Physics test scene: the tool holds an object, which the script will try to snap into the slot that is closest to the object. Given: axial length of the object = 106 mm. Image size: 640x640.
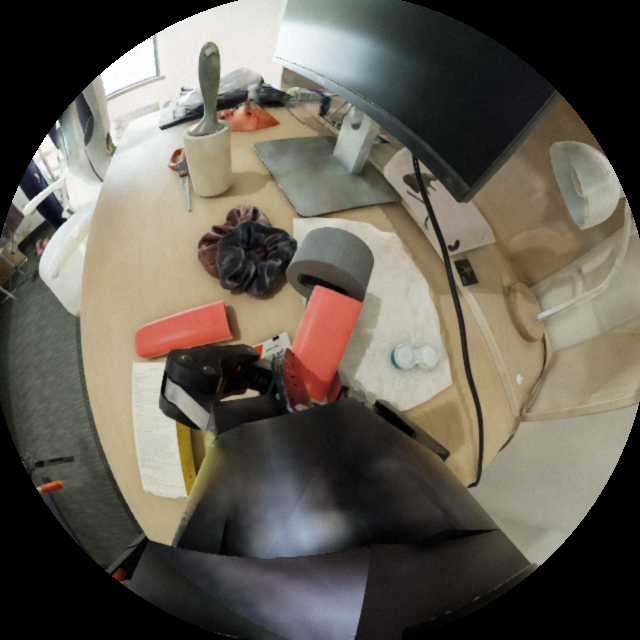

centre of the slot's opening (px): (324, 287)
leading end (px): (339, 295)
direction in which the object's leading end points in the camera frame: [0.37, -0.91, 0.16]
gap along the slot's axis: 4.6 mm
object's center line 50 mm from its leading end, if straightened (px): (318, 352)
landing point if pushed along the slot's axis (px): (340, 291)
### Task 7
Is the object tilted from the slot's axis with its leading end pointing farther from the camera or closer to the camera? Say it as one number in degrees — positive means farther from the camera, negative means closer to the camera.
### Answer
-13
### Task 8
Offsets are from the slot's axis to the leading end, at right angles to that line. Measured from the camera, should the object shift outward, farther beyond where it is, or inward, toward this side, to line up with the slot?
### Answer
Outward
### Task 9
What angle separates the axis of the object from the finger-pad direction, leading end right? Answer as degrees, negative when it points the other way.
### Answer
-1
